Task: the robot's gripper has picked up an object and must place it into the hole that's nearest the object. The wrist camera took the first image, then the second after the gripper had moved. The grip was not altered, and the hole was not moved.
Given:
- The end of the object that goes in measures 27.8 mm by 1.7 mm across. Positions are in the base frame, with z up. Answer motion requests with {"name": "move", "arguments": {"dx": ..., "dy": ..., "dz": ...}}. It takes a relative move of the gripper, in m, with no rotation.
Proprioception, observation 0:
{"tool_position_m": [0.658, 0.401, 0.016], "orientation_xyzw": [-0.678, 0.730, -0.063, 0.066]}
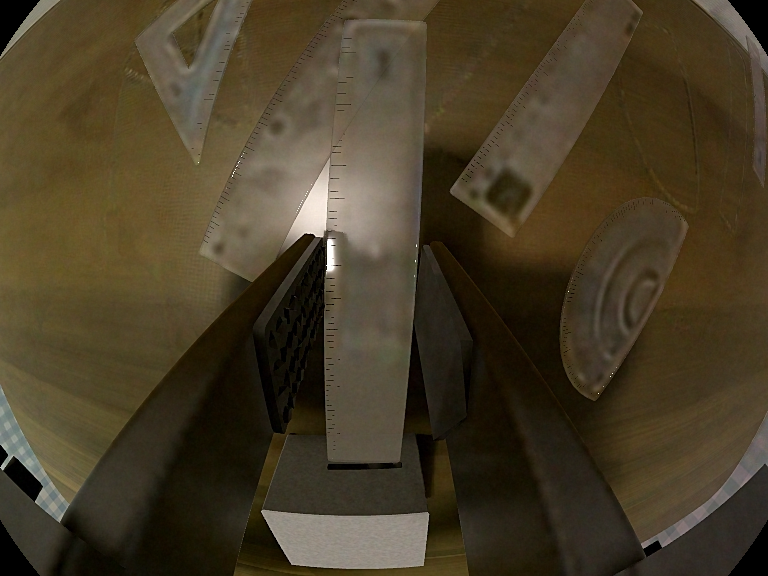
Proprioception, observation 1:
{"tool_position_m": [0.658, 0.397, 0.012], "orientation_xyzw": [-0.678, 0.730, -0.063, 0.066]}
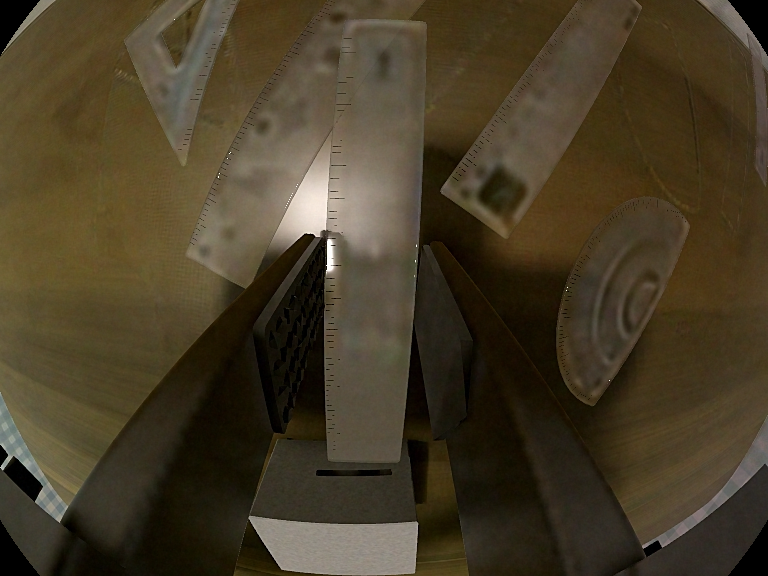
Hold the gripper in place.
{"name": "move", "arguments": {"dx": 0.000, "dy": 0.000, "dz": 0.000}}

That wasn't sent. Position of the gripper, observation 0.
[0.658, 0.401, 0.016]

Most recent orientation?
[-0.678, 0.730, -0.063, 0.066]
